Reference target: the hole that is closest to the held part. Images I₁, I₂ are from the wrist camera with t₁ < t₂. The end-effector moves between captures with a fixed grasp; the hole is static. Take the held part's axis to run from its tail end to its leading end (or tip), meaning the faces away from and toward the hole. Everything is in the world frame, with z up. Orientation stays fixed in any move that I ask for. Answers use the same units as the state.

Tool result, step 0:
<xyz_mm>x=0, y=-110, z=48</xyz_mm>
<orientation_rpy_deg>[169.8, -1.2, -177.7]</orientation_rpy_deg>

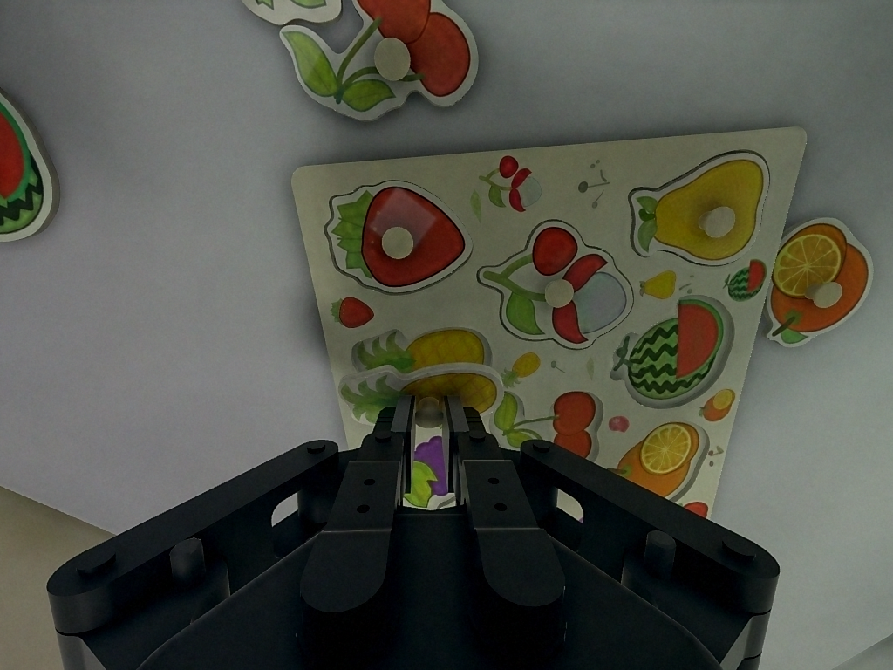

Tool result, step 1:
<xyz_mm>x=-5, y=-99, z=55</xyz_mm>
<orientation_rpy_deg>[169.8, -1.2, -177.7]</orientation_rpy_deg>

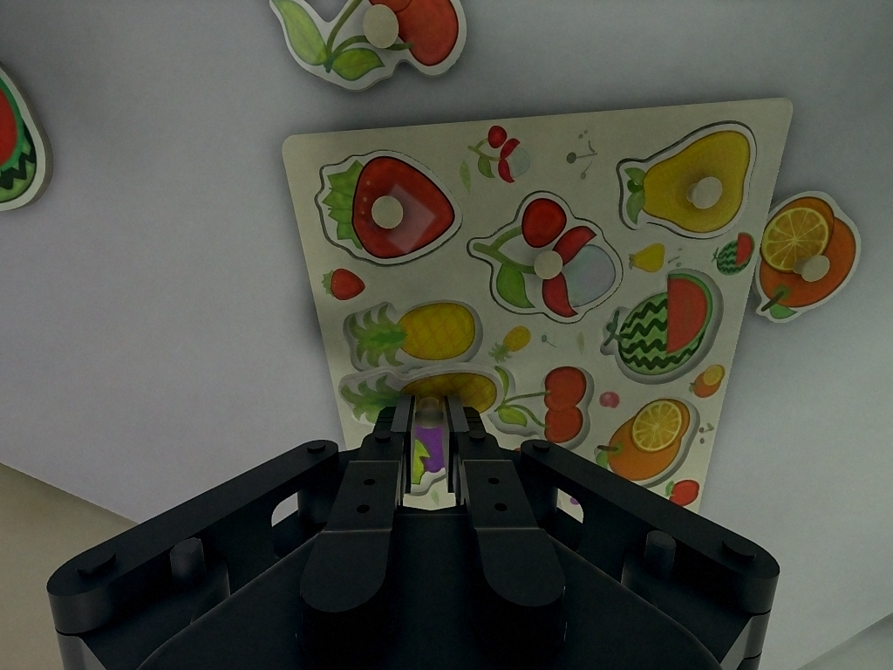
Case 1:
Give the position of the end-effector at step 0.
x=0, y=-110, z=48
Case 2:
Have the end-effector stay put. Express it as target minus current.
x=0, y=0, z=0
